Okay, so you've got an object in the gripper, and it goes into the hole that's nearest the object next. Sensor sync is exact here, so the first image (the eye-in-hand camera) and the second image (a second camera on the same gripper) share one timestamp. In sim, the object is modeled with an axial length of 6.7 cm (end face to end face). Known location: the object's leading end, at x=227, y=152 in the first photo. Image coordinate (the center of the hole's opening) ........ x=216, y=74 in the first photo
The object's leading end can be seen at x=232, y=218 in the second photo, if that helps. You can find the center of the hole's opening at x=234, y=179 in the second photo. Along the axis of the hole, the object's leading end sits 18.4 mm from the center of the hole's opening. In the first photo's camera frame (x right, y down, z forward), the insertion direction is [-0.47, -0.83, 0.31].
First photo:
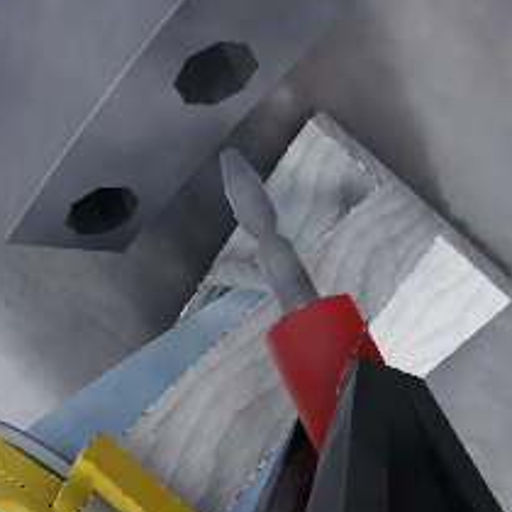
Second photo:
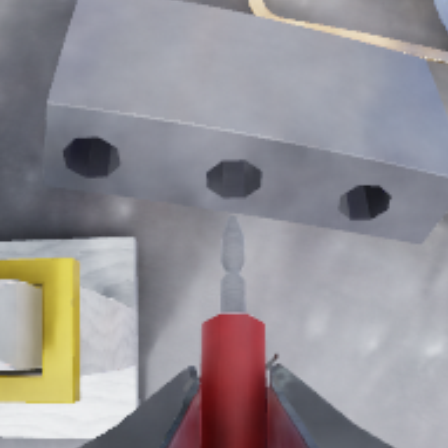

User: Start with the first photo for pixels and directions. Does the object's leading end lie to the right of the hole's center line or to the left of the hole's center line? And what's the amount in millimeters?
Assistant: Left, 4 mm
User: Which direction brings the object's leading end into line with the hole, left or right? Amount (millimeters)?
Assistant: Right, 4 mm
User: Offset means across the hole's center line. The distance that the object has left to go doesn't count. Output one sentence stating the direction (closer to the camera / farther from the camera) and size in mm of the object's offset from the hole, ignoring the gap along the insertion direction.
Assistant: The object is 3 mm closer to the camera.
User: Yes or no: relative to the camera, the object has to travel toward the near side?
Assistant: No
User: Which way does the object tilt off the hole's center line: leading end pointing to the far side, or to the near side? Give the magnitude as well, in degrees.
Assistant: Near side, 1.0°
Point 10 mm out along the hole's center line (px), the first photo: x=236, y=113
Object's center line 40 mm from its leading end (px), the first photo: x=332, y=366
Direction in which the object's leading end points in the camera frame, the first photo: [-0.47, -0.83, 0.29]
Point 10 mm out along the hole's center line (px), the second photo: x=235, y=206
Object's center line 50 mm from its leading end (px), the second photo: x=233, y=401
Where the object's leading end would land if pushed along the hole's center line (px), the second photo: x=231, y=167
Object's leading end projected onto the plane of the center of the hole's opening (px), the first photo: x=191, y=76
